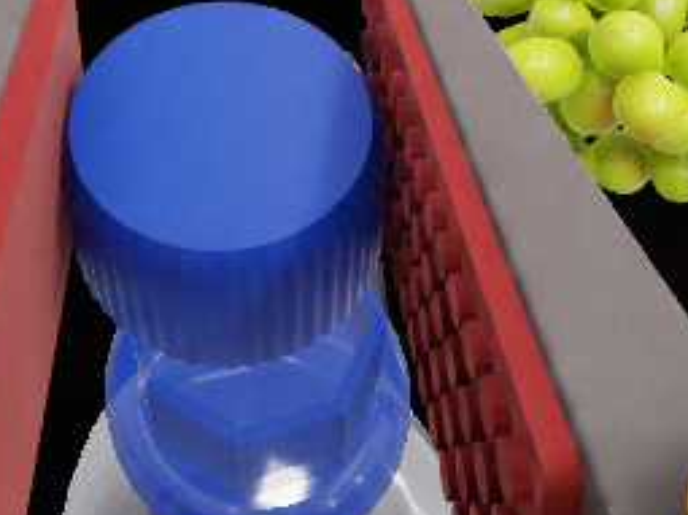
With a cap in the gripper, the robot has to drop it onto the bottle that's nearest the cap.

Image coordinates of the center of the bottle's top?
(252,304)

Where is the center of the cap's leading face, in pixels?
(227,213)

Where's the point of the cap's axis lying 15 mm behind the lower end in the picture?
(219,118)

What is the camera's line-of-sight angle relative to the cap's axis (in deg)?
32.7°

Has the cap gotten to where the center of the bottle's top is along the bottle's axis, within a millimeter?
no

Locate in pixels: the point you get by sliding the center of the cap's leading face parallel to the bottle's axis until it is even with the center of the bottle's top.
(228,230)

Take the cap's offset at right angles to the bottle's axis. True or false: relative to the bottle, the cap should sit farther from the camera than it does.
False

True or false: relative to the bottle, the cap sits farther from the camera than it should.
True

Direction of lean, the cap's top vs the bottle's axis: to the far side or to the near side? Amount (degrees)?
far side, 1.4°

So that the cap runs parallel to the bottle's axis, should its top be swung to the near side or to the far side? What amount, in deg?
near side, 1.4°

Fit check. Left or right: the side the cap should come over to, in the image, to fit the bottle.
Right
